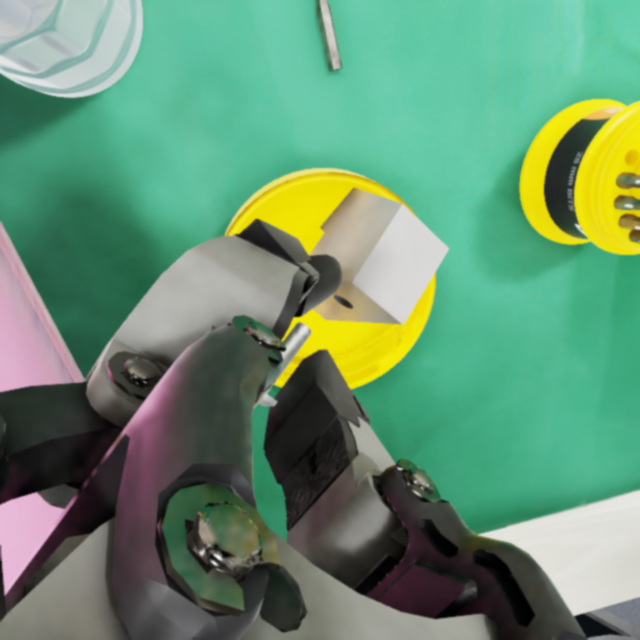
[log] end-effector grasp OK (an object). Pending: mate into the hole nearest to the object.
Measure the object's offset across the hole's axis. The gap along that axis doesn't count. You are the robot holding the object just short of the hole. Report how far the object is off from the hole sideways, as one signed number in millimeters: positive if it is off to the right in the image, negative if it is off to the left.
-5.0 mm
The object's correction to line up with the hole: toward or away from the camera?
Away
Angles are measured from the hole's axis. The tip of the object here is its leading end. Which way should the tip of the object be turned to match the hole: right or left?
Left
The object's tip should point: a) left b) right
a
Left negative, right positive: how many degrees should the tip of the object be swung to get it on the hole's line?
-3.5°
